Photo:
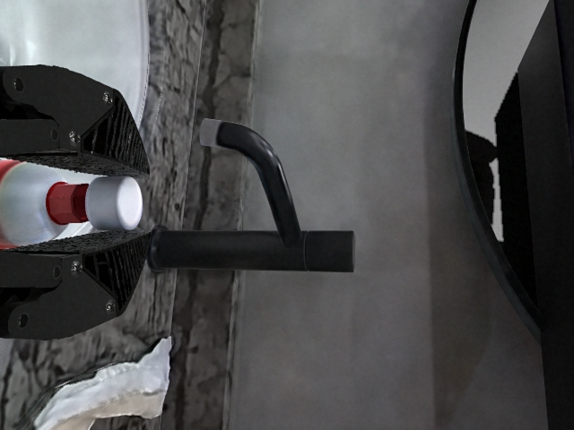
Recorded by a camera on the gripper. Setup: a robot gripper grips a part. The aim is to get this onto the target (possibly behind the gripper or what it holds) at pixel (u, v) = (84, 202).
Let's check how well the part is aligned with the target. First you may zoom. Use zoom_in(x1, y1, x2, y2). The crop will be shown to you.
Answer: zoom_in(20, 130, 160, 270)
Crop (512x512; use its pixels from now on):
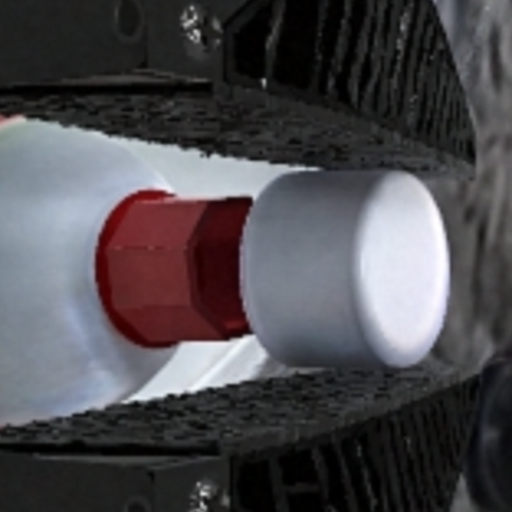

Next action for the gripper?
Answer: Tilt the part's tail end 9° towards the camera, pivoting on its leading end. Shift the part 3.7 mm away from the camera. Then slide it straight on.
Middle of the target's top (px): (238, 267)
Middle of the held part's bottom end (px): (289, 270)
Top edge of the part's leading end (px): (287, 171)
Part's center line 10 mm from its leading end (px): (372, 269)
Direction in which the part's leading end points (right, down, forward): [-1.00, 0.00, 0.09]
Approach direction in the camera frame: [-0.97, 0.01, 0.25]
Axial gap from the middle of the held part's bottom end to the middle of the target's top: 10.0 mm
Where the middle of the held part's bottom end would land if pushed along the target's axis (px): (216, 271)
